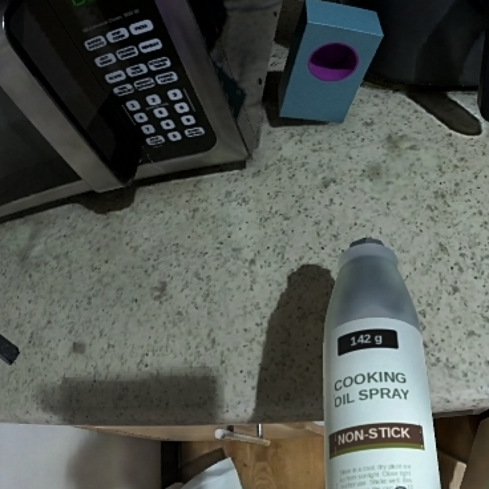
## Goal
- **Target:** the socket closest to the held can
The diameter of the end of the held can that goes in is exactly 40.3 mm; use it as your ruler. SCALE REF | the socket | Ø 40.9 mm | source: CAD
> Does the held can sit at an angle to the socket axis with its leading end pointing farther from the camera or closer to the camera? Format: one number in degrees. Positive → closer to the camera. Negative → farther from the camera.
-15

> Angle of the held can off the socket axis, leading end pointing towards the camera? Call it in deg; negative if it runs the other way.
-15

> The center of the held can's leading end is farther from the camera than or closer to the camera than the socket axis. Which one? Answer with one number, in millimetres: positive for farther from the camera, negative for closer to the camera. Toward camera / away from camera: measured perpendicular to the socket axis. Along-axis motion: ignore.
-2.5

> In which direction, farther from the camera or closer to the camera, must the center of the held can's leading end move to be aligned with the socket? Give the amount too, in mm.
2.5 mm farther

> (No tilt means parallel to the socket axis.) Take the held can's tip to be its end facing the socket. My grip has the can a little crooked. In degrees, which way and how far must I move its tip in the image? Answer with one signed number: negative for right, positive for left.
4°

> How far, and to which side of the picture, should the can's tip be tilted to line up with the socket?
4° to the left

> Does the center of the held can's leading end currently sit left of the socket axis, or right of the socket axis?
right

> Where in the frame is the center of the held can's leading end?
(366, 251)

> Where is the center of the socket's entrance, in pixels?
(333, 62)

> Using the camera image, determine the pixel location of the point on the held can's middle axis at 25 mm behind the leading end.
(369, 282)

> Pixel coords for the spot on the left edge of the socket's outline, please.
(310, 66)

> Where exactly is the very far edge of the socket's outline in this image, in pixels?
(336, 79)

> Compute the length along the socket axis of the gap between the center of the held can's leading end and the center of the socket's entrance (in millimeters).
195.1

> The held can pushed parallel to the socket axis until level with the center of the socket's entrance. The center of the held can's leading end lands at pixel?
(335, 60)
